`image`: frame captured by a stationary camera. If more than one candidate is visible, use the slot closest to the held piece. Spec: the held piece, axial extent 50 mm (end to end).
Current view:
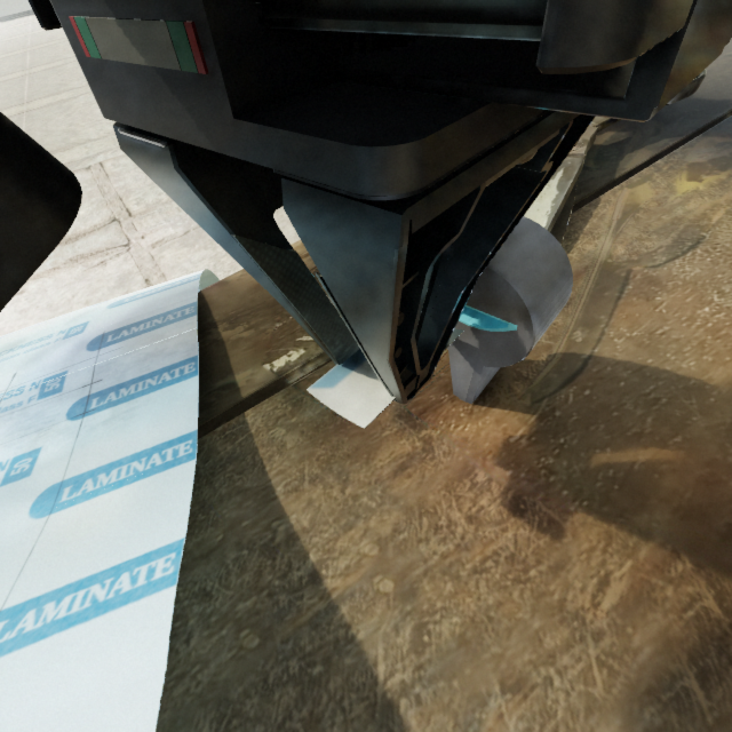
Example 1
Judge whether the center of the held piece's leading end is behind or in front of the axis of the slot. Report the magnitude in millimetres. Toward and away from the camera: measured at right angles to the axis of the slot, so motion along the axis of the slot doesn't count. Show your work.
Leading end at (435, 319), slot at (468, 315)
Gap along the axis ≈ 4.6 mm
Pushed straight in, it lands at (442, 312)
Its miss has a component of 14.2 px away from the viewer
Scale that way ≈ 1.91 px/mm
Offset = 14.2 / 1.91 = 7.4 mm
Answer: Behind, 7.4 mm

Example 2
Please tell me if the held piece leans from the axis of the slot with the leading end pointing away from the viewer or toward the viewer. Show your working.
Leading end at (435, 319)
50 mm back along its center line: (334, 409)
If it were straight, that would be at (338, 421)
The difference has a component of 5.2 px toward the viewer
At about 1.12 px/mm, that's 5.2 / 1.12 = 4.6 mm
Its tail end leans asin(4.6 / 50) = 5° that way, so its leading end points away from the viewer
Answer: Away

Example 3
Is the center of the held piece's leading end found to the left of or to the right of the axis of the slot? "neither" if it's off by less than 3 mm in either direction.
Left

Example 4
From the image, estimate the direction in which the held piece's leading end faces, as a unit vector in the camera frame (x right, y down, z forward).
[0.65, -0.56, 0.51]
